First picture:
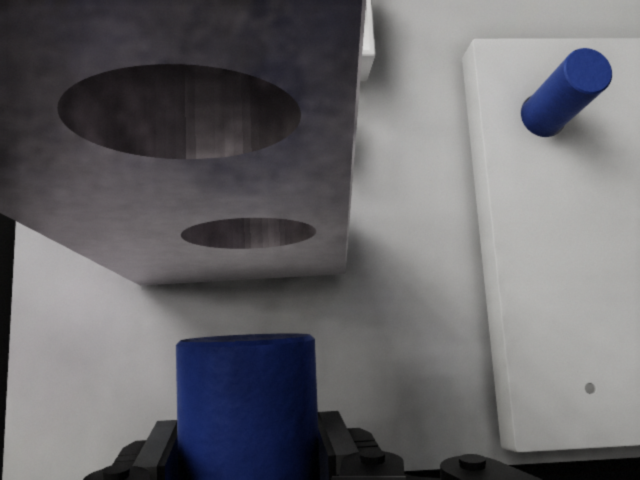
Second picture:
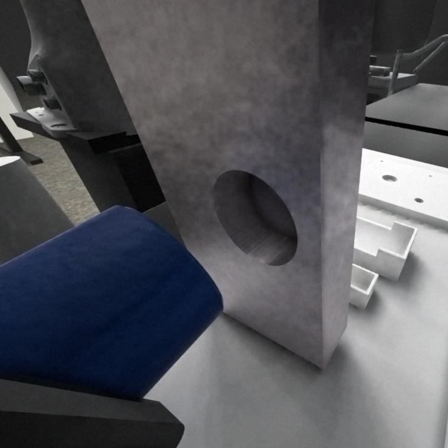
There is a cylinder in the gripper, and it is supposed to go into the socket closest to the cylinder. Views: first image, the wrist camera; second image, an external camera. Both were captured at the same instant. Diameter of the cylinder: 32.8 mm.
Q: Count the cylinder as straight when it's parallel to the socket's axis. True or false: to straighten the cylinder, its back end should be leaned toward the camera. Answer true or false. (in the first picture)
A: true
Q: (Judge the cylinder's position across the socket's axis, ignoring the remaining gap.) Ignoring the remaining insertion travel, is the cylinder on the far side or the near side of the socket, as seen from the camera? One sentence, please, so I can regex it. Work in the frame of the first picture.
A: It is on the near side.
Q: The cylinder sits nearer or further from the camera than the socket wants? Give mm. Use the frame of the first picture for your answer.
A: Nearer, 2.7 mm.
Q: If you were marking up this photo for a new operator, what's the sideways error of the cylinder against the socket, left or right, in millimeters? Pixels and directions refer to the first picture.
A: Left, 1.5 mm
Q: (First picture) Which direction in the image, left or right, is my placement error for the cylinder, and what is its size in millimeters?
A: Left, 1.5 mm
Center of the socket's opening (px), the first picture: [249, 234]
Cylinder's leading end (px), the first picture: [245, 337]
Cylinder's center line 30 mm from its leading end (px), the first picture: [249, 466]
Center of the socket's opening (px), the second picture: [252, 222]
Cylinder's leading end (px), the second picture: [172, 262]
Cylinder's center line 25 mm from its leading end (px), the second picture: [47, 360]
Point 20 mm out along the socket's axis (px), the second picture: [200, 259]
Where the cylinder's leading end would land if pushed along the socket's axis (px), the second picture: [248, 213]
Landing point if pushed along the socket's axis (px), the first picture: [242, 232]
